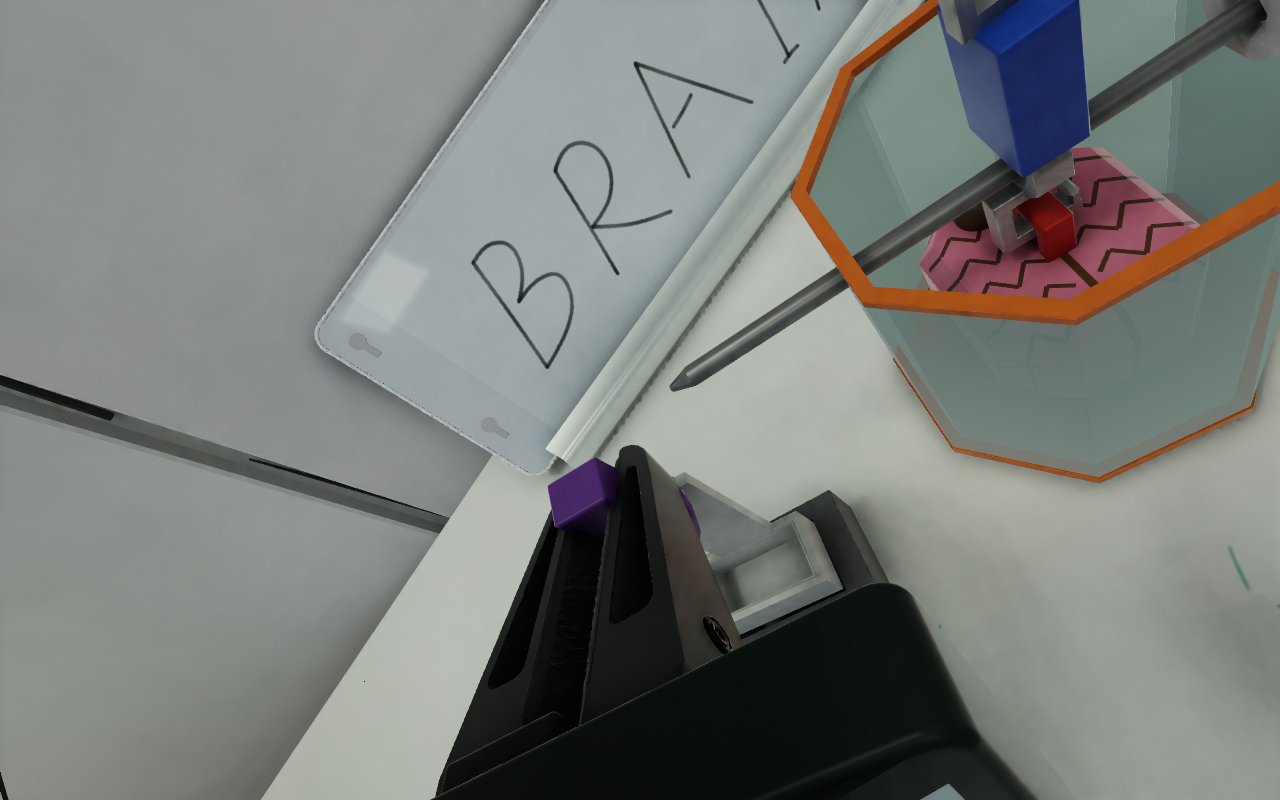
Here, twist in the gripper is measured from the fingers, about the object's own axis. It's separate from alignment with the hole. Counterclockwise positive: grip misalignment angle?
-2°

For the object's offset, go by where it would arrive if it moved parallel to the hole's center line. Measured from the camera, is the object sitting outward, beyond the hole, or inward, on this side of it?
Inward

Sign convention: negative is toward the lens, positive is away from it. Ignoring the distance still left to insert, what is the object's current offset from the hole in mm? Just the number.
-2

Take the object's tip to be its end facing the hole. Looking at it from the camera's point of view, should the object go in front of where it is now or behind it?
behind
